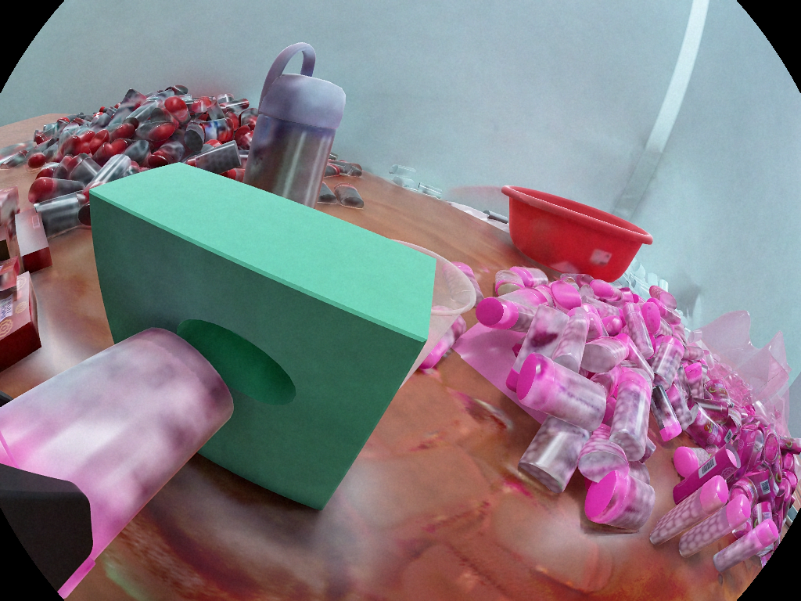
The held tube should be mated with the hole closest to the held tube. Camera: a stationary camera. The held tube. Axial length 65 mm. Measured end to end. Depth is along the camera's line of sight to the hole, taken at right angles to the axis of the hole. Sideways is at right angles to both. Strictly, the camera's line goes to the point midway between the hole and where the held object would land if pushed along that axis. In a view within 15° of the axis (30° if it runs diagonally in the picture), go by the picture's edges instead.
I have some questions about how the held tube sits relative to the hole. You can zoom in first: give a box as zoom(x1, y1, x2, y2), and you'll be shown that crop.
zoom(10, 150, 360, 500)
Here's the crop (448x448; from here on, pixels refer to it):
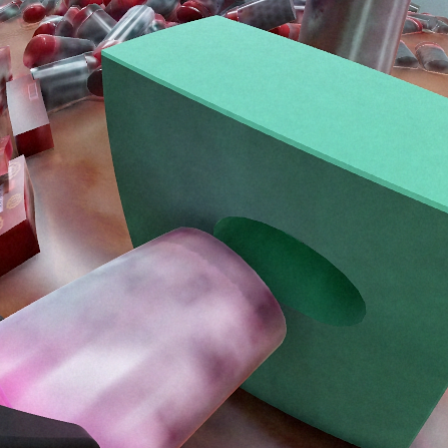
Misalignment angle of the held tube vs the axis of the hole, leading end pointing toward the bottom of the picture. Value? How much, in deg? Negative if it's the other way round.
11
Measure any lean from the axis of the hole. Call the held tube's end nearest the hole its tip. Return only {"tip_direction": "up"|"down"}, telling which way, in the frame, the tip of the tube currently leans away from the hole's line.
{"tip_direction": "down"}
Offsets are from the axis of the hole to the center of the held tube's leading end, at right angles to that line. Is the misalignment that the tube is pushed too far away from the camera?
Yes
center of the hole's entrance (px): [282, 270]
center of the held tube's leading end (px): [223, 280]
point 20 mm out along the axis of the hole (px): [224, 346]
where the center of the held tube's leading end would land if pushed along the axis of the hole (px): [237, 265]
